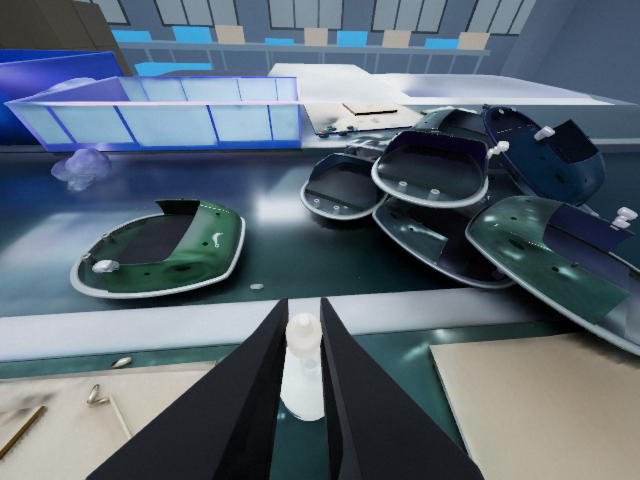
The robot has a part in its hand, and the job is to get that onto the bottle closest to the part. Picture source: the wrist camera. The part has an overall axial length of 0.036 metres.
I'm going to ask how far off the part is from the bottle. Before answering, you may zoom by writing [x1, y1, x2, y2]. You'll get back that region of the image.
[220, 270, 360, 410]
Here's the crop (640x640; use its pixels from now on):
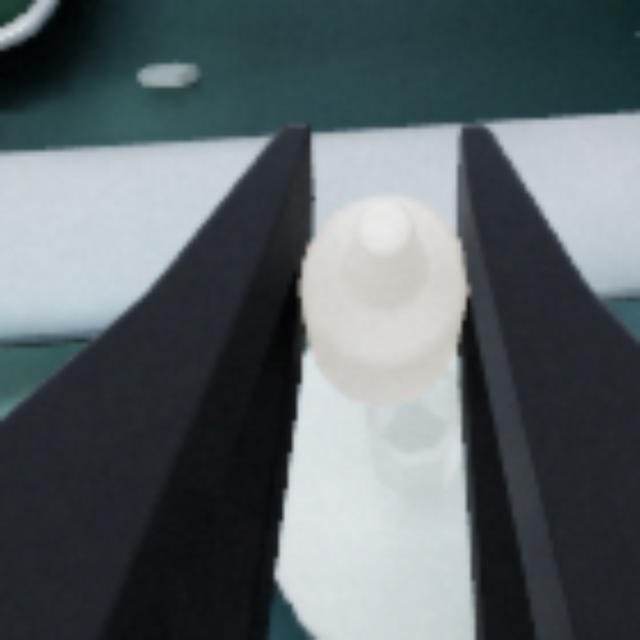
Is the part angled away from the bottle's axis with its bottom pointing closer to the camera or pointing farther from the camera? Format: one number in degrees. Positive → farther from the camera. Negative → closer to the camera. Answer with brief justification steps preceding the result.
Bottom at (384, 319)
30 mm back along its center line: (376, 240)
If it were straight, that would be at (373, 197)
The difference has a component of 41.9 px closer to the camera
At about 10.97 px/mm, that's 41.9 / 10.97 = 3.8 mm
Its back end leans asin(3.8 / 30) = 7° that way, so its bottom points farther from the camera
So: +7
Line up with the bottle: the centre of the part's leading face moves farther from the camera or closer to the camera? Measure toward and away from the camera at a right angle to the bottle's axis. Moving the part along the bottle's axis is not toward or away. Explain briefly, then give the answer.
Bottom at (384, 319), bottle at (413, 408)
Gap along the axis ≈ 20.9 mm
Pushed straight on, it lands at (390, 379)
Its miss has a component of 31.2 px farther from the camera
Scale that way ≈ 8.7 px/mm
Offset = 31.2 / 8.7 = 3.6 mm
So: closer
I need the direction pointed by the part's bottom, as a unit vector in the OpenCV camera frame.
[-0.04, 0.61, 0.79]
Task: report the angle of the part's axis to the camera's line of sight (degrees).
12
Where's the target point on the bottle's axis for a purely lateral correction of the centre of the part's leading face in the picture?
(411, 351)
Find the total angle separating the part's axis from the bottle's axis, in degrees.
7
